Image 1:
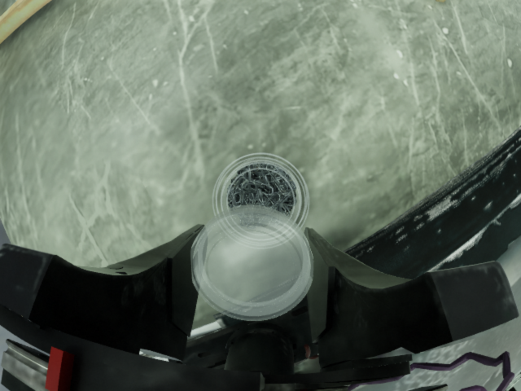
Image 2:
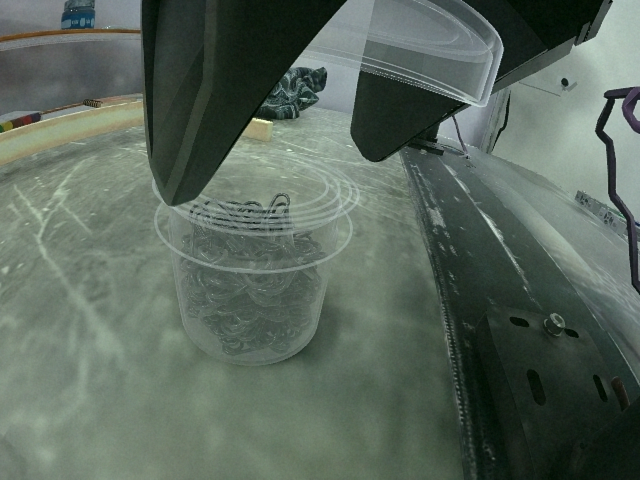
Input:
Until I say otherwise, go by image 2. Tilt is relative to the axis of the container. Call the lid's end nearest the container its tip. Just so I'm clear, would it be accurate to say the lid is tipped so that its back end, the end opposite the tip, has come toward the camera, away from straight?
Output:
Yes
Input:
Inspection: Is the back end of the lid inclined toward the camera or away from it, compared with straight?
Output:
The back end is inclined 3° toward the camera.
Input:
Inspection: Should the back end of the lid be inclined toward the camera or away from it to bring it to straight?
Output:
The back end should be inclined 3° away from the camera.
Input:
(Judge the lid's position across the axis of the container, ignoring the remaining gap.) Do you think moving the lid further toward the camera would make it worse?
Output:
Yes
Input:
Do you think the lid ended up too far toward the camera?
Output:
Yes
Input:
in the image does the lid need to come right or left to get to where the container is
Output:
left
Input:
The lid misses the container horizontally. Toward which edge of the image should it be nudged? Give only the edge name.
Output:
left
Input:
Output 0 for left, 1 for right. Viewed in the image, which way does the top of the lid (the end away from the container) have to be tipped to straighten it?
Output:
0
